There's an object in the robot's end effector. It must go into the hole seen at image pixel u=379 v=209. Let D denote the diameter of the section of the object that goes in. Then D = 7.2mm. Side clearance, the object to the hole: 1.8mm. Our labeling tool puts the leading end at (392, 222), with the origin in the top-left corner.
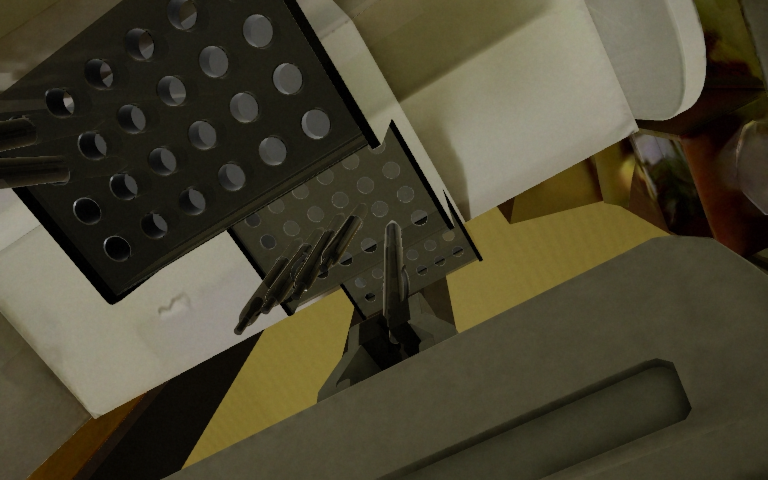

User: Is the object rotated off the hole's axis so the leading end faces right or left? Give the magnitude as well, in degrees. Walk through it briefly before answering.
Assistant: Leading end at (392, 222)
50 mm back along its center line: (393, 250)
If it were straight, that would be at (389, 246)
The difference has a component of 4.3 px right
At about 1.73 px/mm, that's 4.3 / 1.73 = 2.5 mm
Its back end leans asin(2.5 / 50) = 3° that way, so its leading end points left
Final answer: left, 3°
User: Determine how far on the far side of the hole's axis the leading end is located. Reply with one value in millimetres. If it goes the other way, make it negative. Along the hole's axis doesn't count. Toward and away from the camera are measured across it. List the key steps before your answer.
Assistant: Leading end at (392, 222), hole at (379, 209)
Gap along the axis ≈ 7.5 mm
Pushed straight in, it lands at (393, 219)
Its miss has a component of 7.7 px away from the camera
Scale that way ≈ 1.4 px/mm
Offset = 7.7 / 1.4 = 5.5 mm
Final answer: 5.5
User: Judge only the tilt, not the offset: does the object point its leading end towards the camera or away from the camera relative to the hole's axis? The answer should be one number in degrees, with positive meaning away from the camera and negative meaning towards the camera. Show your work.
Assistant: If it were straight, the object would be seen about 16° from end-on
It's seen about 19° from end-on
Its back end leans 19 - 16 = 3° away from the camera, so its leading end points towards the camera
Final answer: -3
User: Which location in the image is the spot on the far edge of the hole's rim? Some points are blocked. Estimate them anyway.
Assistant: (378, 216)
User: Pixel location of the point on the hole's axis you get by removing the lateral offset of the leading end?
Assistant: (379, 212)
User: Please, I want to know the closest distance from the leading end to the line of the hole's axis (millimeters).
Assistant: 11.7 mm
